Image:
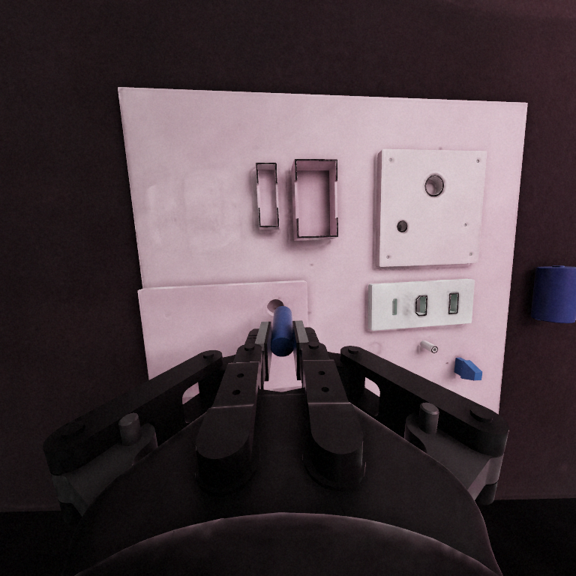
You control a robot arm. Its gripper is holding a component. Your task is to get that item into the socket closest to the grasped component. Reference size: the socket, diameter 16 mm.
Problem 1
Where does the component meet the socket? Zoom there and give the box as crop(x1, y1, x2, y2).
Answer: crop(240, 270, 340, 370)
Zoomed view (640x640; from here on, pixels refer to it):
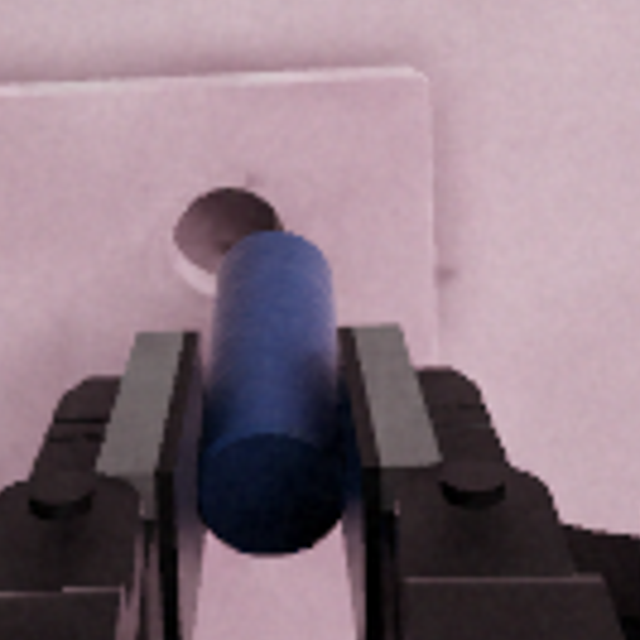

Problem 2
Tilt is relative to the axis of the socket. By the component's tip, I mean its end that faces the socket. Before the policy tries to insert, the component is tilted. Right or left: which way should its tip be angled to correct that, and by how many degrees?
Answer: Left, 5.4 degrees

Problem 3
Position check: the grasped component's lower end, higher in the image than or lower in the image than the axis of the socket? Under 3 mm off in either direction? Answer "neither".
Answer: neither

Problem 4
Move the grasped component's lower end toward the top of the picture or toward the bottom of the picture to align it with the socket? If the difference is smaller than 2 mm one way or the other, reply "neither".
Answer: neither

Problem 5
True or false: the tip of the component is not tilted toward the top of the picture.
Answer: False

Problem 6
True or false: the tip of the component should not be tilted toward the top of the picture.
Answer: True
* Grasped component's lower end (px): [274, 282]
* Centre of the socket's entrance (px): [229, 243]
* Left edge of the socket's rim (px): [172, 244]
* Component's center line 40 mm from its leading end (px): [271, 447]
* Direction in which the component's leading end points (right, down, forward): [-0.01, -0.31, 0.95]
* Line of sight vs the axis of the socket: 12.8°
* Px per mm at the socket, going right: 6.9

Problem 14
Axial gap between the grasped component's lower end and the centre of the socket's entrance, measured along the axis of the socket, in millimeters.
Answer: Unclear from nearly end-on: about 14 to 36 mm. A side view would settle it.
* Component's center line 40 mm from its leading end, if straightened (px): [308, 377]
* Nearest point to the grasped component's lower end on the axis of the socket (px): [238, 280]
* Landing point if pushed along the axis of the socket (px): [261, 245]
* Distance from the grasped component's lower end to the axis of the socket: 4.7 mm
